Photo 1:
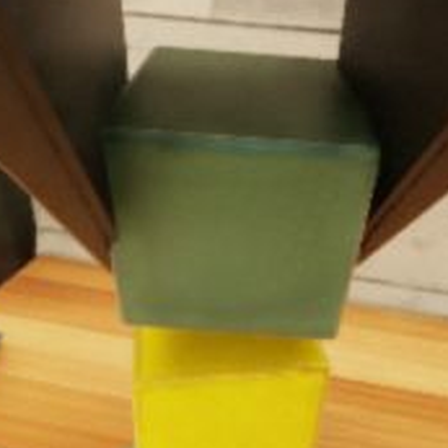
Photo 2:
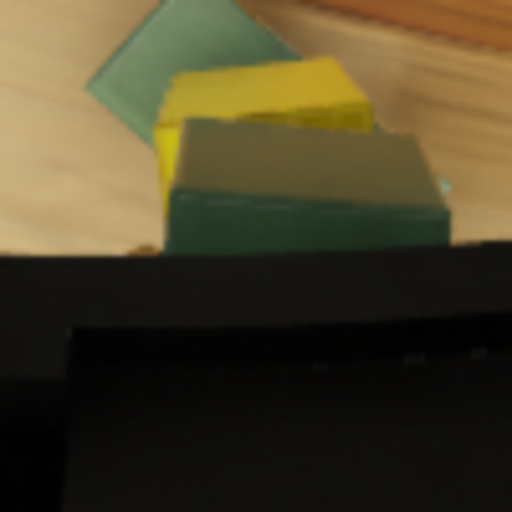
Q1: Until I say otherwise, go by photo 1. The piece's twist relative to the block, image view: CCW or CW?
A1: CW

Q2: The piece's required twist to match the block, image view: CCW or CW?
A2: CCW

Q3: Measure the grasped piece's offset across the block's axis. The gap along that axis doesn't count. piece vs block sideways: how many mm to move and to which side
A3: 2 mm, left

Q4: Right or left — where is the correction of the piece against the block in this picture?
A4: Left

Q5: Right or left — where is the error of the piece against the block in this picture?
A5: Right

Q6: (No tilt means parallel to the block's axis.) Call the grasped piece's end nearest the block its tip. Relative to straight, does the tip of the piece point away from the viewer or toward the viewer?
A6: away
